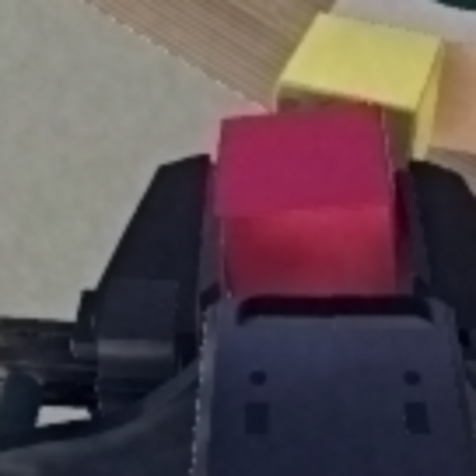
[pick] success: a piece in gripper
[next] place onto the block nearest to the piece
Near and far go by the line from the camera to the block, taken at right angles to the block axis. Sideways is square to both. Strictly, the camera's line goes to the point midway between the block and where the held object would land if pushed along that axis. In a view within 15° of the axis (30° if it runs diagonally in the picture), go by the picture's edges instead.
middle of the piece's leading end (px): (309, 167)
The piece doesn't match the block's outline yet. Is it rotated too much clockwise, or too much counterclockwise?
It's rotated too much counterclockwise.
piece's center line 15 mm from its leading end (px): (310, 216)
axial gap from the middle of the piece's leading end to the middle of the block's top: 6.8 mm
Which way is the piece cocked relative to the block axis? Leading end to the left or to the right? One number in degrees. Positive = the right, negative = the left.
-16
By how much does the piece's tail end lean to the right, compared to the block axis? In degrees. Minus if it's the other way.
16
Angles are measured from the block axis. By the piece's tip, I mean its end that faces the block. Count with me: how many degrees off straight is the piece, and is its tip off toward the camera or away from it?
7 degrees, away from the camera.
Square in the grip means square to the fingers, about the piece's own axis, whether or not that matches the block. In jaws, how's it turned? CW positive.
-9°
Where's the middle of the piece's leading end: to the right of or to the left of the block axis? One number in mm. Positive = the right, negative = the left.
-4.6
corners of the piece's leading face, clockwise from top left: (220, 116), (381, 99), (391, 214), (244, 229)
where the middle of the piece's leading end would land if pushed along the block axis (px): (319, 147)
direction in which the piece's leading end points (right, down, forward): [-0.04, -0.51, 0.86]
